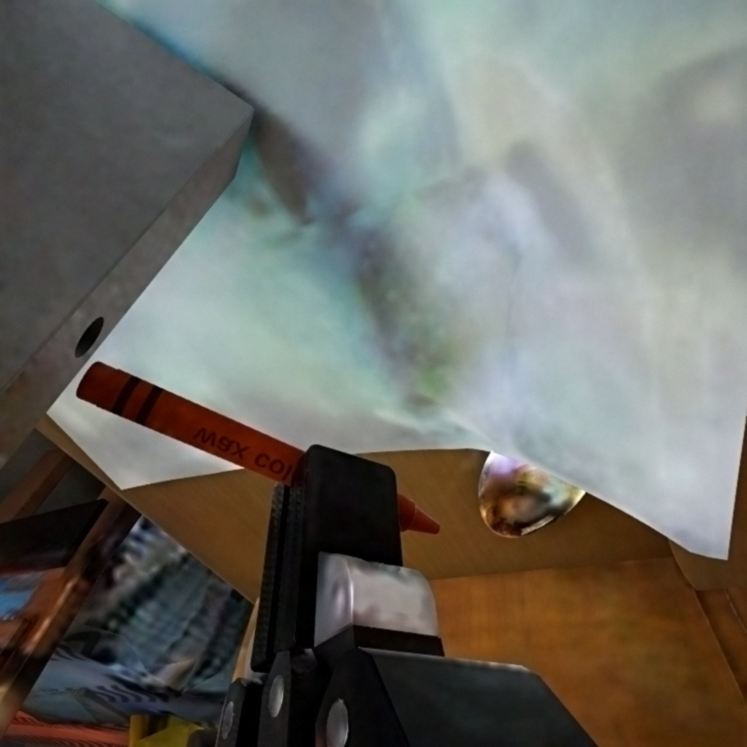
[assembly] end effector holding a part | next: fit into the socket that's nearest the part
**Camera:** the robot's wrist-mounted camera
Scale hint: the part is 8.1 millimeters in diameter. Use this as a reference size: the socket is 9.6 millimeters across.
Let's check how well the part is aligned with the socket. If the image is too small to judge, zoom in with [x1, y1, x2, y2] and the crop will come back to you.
[0, 210, 350, 560]
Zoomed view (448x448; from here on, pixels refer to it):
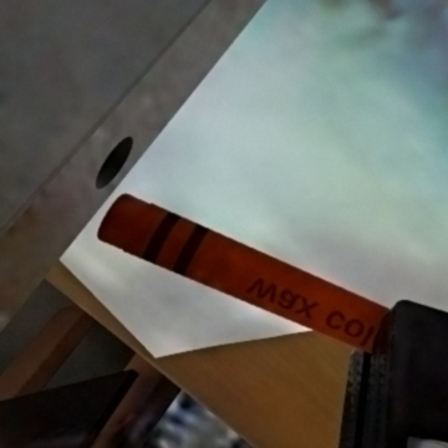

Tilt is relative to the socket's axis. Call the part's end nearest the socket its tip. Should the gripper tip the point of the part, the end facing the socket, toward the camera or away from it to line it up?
Away from it

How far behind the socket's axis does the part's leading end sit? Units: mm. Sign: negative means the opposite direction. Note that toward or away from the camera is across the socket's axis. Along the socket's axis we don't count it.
-7.1

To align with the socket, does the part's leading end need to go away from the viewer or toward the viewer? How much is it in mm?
7.1 mm away

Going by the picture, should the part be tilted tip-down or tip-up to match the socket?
tip-up
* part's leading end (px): (110, 215)
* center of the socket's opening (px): (114, 162)
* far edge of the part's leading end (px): (116, 216)
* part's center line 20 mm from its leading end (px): (240, 271)
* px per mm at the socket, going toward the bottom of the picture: 6.4
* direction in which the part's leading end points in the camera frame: [-0.85, -0.44, -0.29]
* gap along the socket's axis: 5.3 mm
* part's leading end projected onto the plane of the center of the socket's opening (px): (74, 197)
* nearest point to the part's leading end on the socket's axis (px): (147, 179)
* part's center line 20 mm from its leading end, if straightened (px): (237, 275)
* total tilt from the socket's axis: 3°
